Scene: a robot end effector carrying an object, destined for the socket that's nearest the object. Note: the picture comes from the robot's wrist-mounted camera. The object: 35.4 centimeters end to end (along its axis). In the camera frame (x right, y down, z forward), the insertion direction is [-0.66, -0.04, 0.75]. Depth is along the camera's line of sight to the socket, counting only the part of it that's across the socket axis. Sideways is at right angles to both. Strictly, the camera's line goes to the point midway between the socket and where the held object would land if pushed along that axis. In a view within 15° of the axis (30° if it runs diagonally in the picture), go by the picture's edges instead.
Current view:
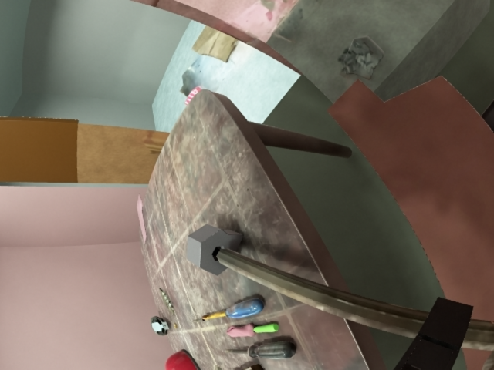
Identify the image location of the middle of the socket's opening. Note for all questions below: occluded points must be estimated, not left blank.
(219, 253)

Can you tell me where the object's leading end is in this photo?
(222, 255)

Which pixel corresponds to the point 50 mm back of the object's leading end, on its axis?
(248, 267)

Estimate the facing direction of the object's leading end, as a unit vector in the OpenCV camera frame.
[-0.67, -0.04, 0.74]

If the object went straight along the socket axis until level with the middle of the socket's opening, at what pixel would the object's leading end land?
(218, 252)

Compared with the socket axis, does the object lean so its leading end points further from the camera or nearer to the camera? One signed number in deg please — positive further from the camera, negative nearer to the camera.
-1
